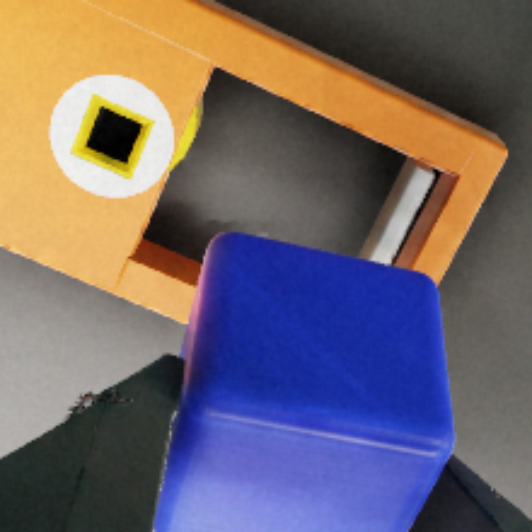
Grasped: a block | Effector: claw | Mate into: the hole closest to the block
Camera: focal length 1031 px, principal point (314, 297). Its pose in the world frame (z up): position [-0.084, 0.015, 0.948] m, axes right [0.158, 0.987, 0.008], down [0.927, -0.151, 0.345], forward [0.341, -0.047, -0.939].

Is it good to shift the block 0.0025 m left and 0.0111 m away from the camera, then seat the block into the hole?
Not yet. That move goes the wrong way. Tilt the block's back end 22 deg towards the camera, pivoting on its leading end. Roll it 10 deg clockwise, as seen from its back end. Shift the block 0.0025 m left and 0.0111 m towards the camera. Then guide it straight in.
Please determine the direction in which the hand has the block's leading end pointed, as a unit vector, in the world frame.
[-0.37, 0.08, -0.93]
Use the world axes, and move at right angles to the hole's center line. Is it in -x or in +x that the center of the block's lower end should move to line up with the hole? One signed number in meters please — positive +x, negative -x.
-0.0114
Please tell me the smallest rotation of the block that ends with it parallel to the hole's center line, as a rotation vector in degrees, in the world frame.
[-5, -22, 0]
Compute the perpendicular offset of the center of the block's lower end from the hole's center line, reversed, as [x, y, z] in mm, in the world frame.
[-11.4, -0.4, 0.0]
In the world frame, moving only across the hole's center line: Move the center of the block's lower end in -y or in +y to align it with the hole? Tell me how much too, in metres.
-y, 0.0004 m
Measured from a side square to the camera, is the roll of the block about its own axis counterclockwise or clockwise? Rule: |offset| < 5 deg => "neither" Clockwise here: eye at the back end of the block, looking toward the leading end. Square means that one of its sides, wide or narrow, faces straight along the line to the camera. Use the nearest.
clockwise
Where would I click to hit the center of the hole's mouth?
(291, 217)
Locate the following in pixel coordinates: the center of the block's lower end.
(302, 321)
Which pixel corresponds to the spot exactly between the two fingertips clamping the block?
(295, 413)
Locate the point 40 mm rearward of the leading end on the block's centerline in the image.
(296, 500)
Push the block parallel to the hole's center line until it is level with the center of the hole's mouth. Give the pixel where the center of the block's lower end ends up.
(302, 268)
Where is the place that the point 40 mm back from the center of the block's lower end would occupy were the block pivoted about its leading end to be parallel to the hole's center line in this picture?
(301, 421)
